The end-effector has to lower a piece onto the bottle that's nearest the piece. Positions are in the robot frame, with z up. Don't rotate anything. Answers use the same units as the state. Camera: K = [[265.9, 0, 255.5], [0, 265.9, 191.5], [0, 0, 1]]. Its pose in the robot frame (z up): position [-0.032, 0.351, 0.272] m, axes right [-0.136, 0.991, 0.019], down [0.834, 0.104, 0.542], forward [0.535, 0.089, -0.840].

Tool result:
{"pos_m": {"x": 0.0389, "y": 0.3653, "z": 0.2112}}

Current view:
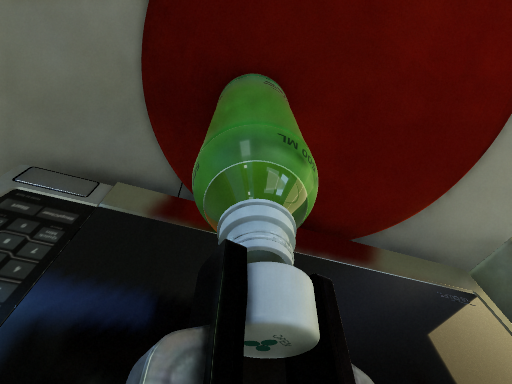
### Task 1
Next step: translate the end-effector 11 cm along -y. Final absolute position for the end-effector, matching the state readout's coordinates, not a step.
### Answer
{"x": 0.0389, "y": 0.2553, "z": 0.2112}
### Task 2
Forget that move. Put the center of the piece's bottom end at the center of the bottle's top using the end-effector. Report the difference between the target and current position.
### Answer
{"x": 0.0007, "y": -0.0025, "z": -0.0059}
